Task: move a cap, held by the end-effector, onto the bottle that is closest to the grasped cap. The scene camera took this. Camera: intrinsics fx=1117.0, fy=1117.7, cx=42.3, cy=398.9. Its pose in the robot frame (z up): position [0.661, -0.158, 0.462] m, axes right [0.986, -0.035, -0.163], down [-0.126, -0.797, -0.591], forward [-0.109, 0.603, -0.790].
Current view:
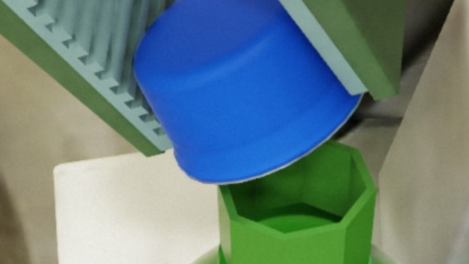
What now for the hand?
Tilt the cap's tail end 23 degrees right and 6 degrees to the near side, pivoting on its bottom. Shift the cap 4.2 mm right and 3.1 mm to the near side. Then slide it straight on.

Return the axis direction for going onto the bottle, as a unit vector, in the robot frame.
[0.00, 0.00, -1.00]

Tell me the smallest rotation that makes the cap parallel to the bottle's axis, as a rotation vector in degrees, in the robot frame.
[10, 22, 0]

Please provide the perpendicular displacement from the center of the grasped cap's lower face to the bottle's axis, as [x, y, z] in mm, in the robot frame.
[3.7, -3.7, 0.0]

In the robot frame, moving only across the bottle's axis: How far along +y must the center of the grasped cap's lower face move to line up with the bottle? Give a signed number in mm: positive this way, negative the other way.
-3.7

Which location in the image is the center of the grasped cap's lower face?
x=268, y=113

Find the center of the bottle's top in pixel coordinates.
x=295, y=183

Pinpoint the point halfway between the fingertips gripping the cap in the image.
x=267, y=60

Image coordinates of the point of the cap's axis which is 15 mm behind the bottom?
x=227, y=34

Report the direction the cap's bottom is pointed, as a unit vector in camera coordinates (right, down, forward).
[0.52, 0.62, 0.59]

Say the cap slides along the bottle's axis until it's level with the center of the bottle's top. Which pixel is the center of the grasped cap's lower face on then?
x=268, y=171

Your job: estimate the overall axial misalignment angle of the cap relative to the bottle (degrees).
24 degrees
